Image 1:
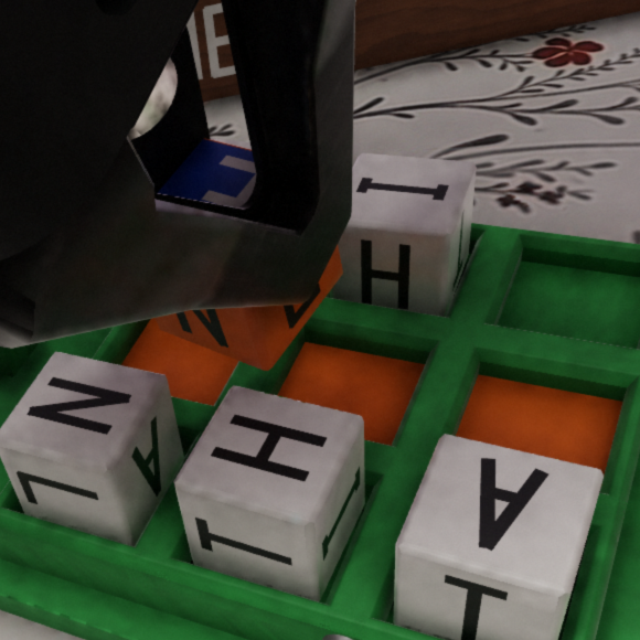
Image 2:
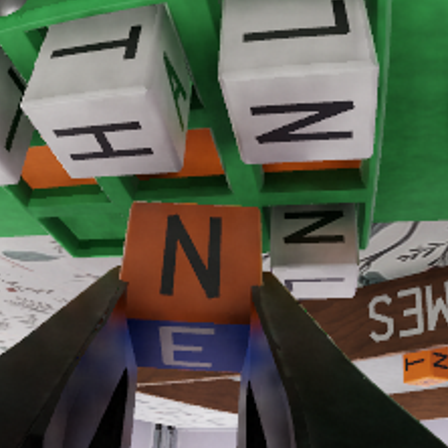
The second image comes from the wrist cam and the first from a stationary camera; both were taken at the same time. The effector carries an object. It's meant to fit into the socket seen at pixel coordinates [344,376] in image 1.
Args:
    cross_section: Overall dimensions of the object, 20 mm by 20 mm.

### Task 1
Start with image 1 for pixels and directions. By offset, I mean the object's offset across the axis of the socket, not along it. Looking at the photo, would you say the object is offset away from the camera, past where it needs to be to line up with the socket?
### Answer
No

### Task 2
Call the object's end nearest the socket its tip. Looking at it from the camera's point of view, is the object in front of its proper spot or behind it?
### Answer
front

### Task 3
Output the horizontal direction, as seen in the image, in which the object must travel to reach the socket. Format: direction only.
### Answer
right

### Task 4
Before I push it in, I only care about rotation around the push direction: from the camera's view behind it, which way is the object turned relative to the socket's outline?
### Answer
Clockwise

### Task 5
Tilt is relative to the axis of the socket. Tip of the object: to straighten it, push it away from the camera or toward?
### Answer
Toward

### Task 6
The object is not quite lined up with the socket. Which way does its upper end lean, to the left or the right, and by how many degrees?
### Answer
To the left, 7°
